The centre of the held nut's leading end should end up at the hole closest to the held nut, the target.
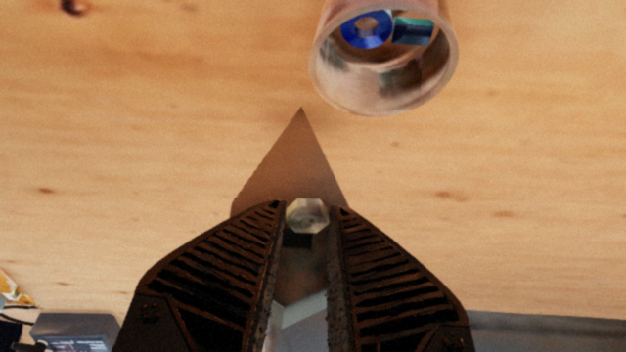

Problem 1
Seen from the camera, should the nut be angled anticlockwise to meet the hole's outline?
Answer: No
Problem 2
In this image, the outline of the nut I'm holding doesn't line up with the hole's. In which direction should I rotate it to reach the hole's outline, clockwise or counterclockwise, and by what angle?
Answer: Clockwise, 5°.
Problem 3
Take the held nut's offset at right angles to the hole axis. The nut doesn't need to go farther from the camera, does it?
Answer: No, it doesn't.
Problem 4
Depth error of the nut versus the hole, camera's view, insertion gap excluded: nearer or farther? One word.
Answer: farther
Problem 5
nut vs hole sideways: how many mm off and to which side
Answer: 4.5 mm, right
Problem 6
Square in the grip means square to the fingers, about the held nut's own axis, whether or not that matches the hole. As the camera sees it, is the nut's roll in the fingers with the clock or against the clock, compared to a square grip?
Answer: against the clock
